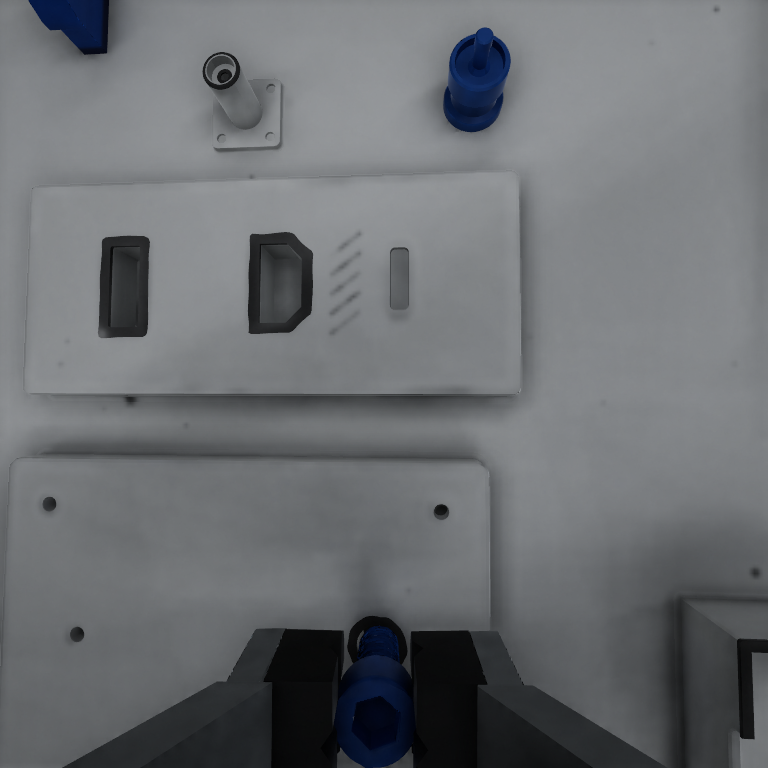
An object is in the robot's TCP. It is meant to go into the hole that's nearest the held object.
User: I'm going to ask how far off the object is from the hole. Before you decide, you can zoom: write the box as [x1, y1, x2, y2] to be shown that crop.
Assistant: [310, 560, 500, 750]
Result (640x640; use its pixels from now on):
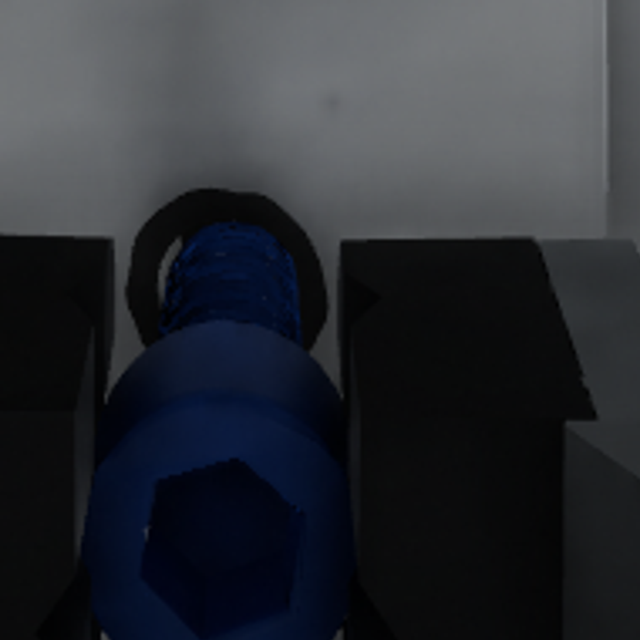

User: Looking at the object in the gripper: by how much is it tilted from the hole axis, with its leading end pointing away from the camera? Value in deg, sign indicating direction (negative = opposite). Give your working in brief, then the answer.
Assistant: Leading end at (232, 286)
20 mm back along its center line: (224, 453)
If it were straight, that would be at (197, 491)
The difference has a component of 40.7 px closer to the camera
At about 20.88 px/mm, that's 40.7 / 20.88 = 1.9 mm
Its tail end leans asin(1.9 / 20) = 5° that way, so its leading end points farther from the camera
Final answer: +5

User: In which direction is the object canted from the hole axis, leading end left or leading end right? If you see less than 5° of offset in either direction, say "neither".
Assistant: neither

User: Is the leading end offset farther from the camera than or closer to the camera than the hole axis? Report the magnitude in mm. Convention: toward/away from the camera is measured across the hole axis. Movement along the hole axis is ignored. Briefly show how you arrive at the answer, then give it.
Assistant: Leading end at (232, 286), hole at (225, 289)
Gap along the axis ≈ 4.4 mm
Pushed straight in, it lands at (238, 252)
Its miss has a component of 38.8 px closer to the camera
Scale that way ≈ 15.84 px/mm
Offset = 38.8 / 15.84 = 2.4 mm
Final answer: Closer, 2.4 mm

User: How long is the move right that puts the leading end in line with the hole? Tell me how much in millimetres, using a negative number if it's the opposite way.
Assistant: -0.4
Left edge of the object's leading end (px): (166, 273)
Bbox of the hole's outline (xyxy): [157, 219, 294, 359]
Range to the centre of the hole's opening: 11.7 cm
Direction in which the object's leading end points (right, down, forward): [0.01, 0.14, 0.99]
